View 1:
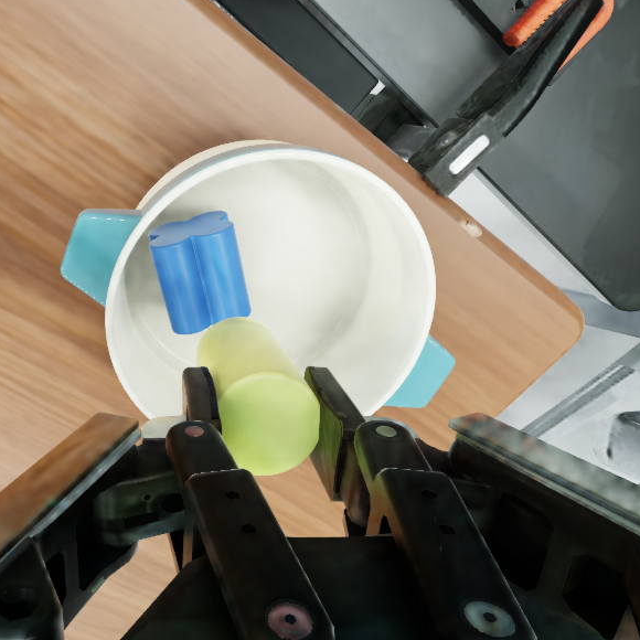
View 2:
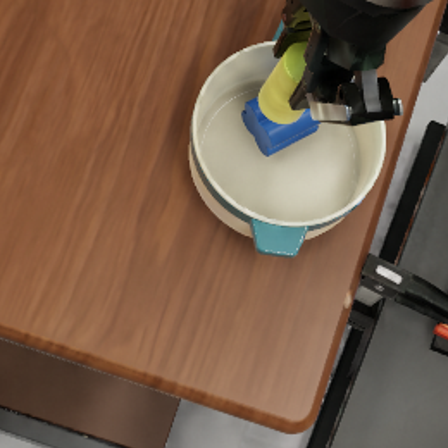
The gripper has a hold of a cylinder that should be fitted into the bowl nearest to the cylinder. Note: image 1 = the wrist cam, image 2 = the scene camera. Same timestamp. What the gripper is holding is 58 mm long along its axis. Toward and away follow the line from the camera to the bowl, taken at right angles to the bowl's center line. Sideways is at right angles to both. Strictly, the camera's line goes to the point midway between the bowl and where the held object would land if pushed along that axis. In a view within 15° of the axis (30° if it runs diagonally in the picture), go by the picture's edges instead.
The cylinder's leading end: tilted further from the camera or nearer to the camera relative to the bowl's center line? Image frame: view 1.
Further
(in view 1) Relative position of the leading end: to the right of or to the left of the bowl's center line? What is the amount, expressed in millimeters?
Left, 16 mm
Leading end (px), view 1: (237, 357)
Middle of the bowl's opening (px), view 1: (270, 324)
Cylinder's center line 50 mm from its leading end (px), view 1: (261, 414)
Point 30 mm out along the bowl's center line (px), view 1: (289, 360)
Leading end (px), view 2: (280, 102)
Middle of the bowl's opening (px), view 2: (290, 131)
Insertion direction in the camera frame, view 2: [-0.24, 0.24, 0.94]
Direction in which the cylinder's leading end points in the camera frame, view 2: [-0.37, 0.30, 0.88]
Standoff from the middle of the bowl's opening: 17 mm
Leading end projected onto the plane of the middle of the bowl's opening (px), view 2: (276, 111)
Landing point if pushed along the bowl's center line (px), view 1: (230, 337)
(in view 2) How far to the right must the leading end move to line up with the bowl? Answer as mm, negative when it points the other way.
14
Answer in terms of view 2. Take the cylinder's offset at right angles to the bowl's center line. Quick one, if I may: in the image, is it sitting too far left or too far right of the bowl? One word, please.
left
